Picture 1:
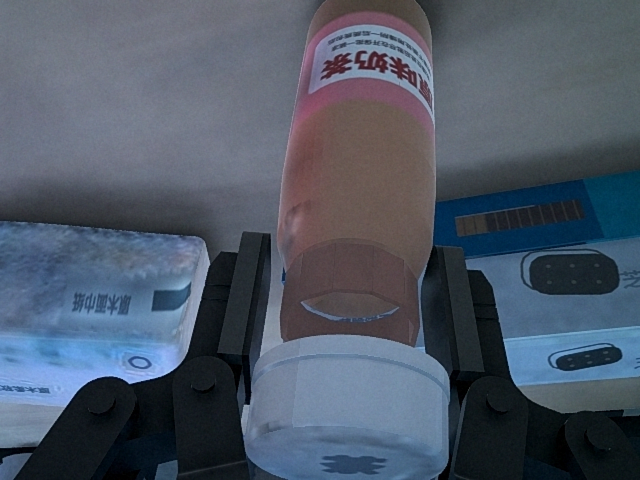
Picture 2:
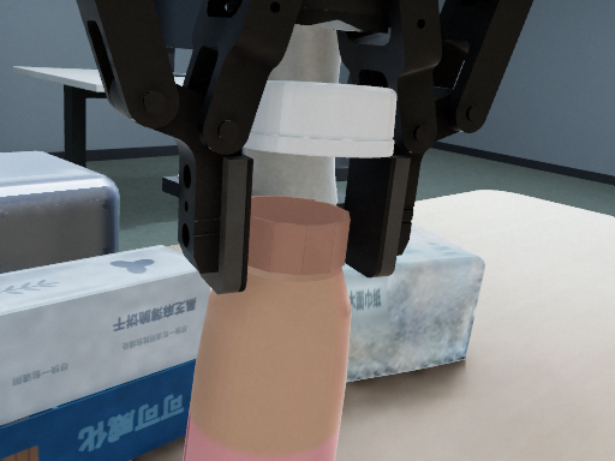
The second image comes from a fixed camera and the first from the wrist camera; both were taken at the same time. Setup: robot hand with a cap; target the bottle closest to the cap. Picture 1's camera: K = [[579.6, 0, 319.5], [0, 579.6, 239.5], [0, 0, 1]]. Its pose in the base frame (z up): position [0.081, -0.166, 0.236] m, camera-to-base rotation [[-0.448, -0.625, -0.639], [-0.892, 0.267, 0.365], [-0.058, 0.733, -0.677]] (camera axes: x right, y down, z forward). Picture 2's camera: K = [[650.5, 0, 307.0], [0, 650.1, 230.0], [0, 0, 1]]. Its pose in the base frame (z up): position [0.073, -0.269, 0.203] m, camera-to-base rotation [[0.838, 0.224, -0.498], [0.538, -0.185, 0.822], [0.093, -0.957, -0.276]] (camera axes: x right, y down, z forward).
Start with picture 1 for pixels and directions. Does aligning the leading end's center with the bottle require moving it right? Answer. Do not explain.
no

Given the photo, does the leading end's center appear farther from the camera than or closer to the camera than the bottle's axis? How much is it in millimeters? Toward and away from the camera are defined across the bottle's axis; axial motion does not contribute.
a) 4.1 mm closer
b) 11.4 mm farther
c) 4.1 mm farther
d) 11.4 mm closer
d

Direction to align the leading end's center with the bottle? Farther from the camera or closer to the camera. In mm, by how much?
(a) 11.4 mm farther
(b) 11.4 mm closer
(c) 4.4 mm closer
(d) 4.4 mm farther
a

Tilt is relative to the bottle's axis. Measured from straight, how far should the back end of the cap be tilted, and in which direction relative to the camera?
5°, toward the camera
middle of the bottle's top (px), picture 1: (348, 332)
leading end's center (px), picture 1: (350, 380)
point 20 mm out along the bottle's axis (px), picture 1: (346, 407)
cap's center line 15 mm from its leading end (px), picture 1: (346, 452)
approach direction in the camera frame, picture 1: [0.06, -0.73, 0.68]
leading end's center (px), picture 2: (317, 150)
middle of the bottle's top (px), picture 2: (291, 208)
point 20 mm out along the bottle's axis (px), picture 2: (297, 141)
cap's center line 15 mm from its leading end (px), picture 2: (320, 94)
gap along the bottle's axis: 19.5 mm
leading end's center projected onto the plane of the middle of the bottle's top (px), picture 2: (310, 219)
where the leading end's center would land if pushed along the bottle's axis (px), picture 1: (352, 305)

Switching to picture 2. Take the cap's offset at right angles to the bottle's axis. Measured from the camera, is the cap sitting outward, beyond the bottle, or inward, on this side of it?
Inward

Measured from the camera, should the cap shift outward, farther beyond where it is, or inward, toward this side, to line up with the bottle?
Outward

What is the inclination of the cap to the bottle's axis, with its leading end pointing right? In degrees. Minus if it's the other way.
2

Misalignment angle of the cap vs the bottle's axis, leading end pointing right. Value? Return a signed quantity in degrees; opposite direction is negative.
2

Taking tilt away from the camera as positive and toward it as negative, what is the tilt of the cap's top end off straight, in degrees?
+5°

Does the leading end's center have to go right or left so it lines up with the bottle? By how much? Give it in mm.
left, 5.6 mm

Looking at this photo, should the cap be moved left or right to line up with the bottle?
It should be moved left.
